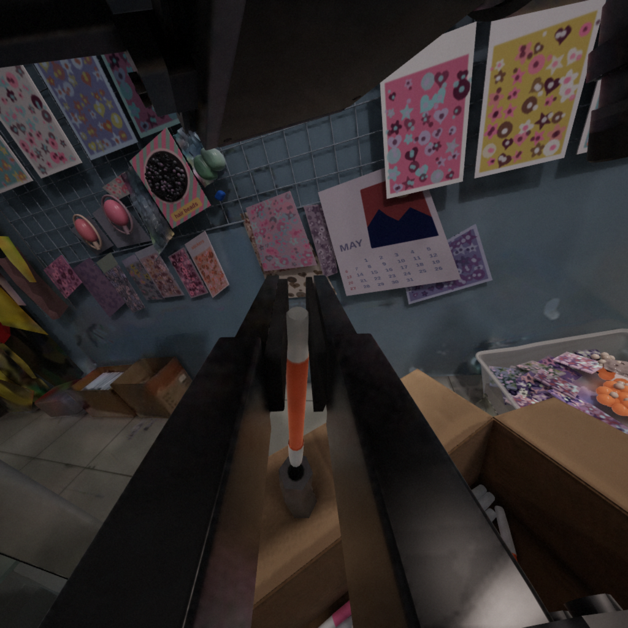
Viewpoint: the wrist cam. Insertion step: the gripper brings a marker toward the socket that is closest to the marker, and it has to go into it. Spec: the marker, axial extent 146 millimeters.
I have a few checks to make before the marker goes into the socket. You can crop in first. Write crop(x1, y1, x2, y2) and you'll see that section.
crop(250, 420, 350, 520)
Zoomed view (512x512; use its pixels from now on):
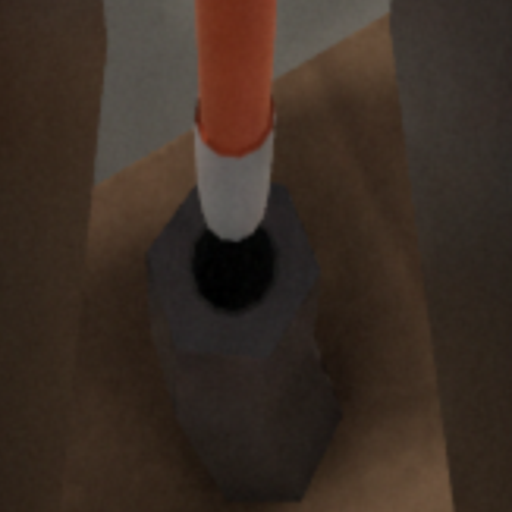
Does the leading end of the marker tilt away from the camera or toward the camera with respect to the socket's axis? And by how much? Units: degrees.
8.9° away
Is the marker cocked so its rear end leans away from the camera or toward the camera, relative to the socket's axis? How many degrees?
8.9° toward
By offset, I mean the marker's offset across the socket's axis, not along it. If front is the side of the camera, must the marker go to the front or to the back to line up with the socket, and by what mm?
To the back, 3 mm.
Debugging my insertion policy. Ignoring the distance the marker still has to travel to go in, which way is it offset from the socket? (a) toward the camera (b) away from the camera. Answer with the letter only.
a
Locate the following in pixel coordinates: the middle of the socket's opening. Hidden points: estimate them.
[233, 261]
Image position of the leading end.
[233, 207]
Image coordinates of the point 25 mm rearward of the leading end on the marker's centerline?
[234, 152]
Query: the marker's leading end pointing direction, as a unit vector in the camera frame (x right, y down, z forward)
[-0.06, 0.73, 0.68]
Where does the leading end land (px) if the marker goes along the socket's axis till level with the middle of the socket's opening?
[231, 280]
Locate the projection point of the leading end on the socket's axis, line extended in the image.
[236, 188]
